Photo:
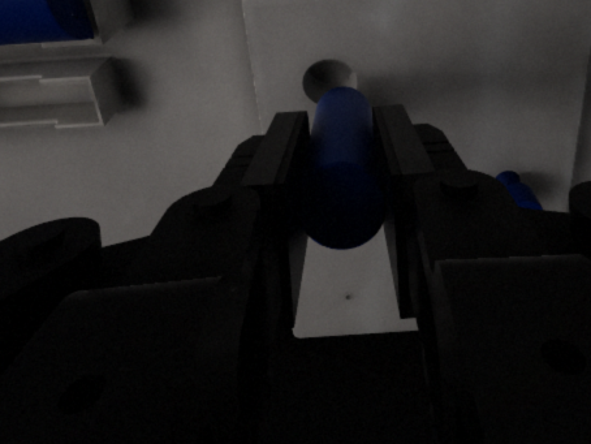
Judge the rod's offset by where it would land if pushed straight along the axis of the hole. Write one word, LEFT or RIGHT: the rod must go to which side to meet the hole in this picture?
LEFT
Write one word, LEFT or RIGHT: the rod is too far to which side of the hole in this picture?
RIGHT
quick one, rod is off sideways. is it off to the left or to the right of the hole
to the right
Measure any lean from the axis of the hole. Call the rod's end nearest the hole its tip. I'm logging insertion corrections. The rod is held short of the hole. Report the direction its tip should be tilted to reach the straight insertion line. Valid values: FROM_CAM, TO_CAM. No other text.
TO_CAM
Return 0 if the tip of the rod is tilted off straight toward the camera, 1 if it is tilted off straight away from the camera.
1
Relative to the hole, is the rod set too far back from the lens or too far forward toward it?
Too far back from the lens, 2.5 mm.
